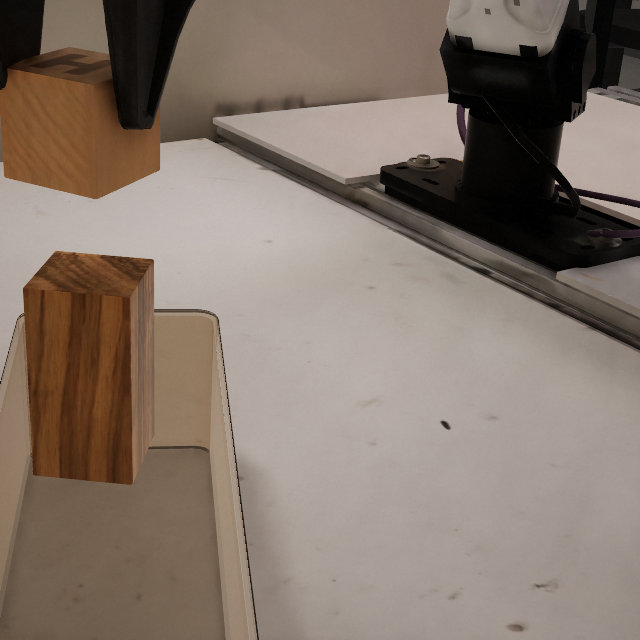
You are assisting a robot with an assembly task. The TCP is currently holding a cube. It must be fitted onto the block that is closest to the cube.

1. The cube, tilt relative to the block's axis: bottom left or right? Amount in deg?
0°

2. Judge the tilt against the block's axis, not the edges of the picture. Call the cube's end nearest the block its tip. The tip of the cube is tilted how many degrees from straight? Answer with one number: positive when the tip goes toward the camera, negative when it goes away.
-2°

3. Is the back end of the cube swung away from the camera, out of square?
No

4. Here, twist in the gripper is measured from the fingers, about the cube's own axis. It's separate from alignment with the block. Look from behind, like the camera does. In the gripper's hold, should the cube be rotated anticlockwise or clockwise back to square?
It should be rotated anticlockwise by 13 degrees.

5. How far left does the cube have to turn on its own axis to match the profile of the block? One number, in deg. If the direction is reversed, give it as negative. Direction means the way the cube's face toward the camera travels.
-21

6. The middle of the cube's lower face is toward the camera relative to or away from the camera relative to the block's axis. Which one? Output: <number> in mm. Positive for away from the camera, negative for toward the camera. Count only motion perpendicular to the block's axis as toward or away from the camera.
1.1

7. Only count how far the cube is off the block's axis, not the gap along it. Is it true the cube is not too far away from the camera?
No
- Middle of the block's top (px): (90, 272)
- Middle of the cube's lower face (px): (83, 174)
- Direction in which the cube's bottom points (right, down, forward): [-0.06, 0.90, 0.43]
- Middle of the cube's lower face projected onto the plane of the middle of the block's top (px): (86, 271)
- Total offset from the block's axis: 1.6 mm
